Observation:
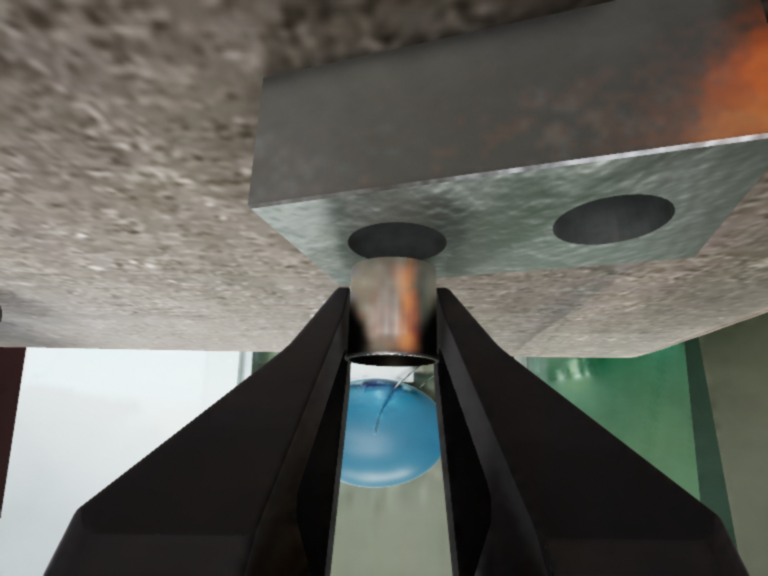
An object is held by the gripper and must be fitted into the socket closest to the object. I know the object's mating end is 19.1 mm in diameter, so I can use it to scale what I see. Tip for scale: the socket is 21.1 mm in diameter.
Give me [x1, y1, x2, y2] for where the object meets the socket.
[270, 190, 510, 430]
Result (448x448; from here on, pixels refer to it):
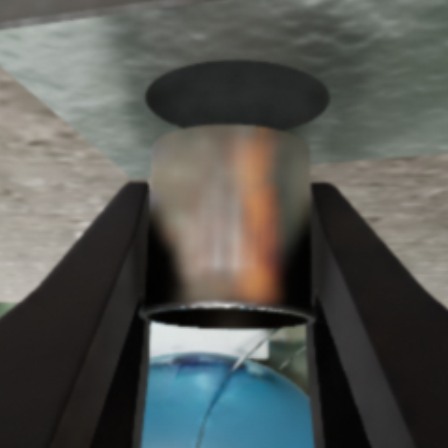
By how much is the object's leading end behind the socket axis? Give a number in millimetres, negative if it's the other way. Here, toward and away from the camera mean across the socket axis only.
7
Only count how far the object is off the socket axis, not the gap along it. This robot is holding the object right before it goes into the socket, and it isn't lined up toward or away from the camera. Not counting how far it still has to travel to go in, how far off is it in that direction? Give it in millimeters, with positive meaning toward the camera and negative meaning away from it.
-7 mm
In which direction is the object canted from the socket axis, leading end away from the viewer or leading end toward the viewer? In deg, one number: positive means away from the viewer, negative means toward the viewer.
-3
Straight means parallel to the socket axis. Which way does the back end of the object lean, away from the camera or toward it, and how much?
Away from the camera, 3 degrees.
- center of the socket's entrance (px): [237, 101]
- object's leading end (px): [231, 150]
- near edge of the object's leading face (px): [231, 123]
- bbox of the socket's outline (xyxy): [145, 60, 329, 135]
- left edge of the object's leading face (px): [152, 148]
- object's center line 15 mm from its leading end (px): [228, 273]
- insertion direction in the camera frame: [0.02, -0.95, 0.32]
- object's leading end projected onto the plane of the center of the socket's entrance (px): [231, 125]
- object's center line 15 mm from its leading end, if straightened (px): [229, 271]
